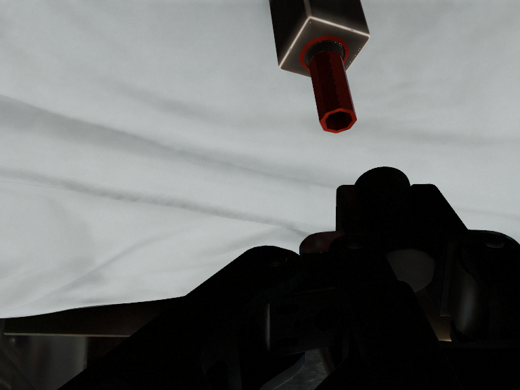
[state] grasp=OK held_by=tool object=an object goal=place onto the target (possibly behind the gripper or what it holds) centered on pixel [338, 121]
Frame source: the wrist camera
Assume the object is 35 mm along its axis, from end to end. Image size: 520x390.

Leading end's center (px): (381, 189)
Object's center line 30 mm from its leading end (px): (399, 259)
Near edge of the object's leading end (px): (376, 166)
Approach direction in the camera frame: [-0.08, -0.82, 0.56]
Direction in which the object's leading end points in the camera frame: [0.01, -0.62, 0.79]
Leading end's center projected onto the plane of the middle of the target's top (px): (361, 109)
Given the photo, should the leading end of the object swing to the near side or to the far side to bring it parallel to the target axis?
Near side
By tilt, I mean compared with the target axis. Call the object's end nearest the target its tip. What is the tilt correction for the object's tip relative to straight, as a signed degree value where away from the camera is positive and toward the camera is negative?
-18.3°
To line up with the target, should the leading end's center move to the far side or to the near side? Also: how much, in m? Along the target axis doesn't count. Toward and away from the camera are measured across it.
Far side, 0.0031 m
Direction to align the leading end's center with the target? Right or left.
Left
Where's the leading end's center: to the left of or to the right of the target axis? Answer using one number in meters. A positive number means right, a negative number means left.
0.0084
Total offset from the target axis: 0.0090 m
